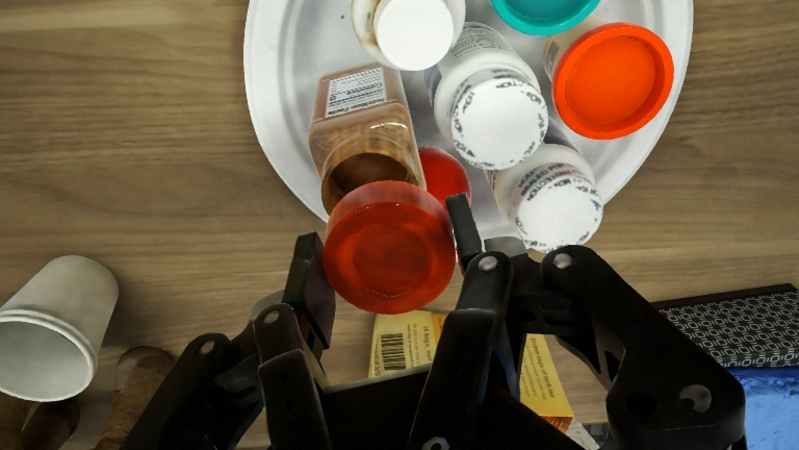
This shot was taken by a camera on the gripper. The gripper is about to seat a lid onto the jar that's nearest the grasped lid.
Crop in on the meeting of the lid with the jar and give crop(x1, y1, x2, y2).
crop(260, 100, 500, 340)
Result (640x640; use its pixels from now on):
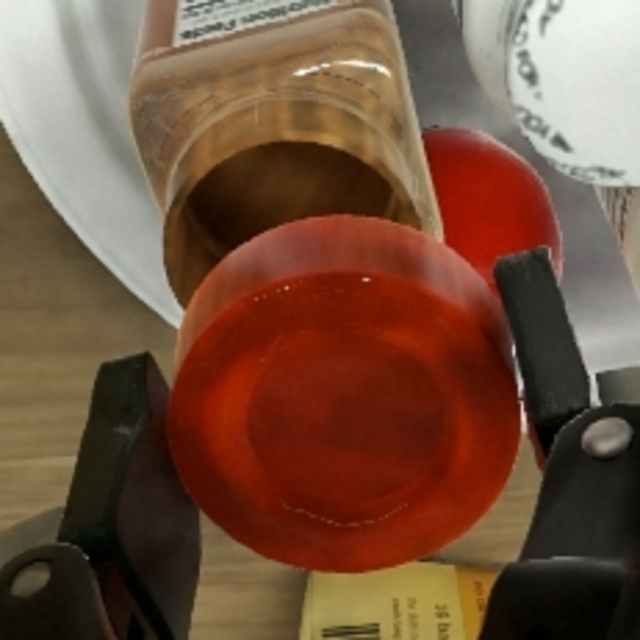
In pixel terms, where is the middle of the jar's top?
x=293, y=252
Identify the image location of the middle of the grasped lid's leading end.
x=345, y=369
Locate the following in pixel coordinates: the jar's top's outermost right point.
x=425, y=245
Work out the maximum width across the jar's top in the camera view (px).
261
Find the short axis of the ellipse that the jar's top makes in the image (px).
229
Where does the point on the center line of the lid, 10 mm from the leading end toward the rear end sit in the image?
x=345, y=410
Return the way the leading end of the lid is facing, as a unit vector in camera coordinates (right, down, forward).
[-0.02, -0.49, 0.87]
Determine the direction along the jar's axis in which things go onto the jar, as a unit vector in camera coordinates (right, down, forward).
[-0.06, -0.53, 0.85]
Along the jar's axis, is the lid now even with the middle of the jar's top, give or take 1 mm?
No
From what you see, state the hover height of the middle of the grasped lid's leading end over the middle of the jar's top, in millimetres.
22
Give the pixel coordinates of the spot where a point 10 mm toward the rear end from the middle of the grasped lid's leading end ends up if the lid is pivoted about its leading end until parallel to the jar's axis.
x=348, y=413
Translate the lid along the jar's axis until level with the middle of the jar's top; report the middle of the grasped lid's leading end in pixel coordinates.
x=338, y=286
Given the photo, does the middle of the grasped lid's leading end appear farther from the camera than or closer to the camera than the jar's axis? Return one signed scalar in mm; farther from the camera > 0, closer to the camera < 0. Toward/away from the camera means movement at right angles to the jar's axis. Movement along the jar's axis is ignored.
6
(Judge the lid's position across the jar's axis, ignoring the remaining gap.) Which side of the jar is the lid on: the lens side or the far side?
the far side
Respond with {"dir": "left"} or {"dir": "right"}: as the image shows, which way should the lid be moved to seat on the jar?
{"dir": "left"}
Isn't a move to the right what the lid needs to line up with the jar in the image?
No
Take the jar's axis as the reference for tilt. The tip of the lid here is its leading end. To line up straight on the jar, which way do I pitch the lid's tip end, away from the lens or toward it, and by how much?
Toward the lens, 2°
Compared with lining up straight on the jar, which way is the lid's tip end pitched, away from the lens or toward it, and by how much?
Away from the lens, 2°
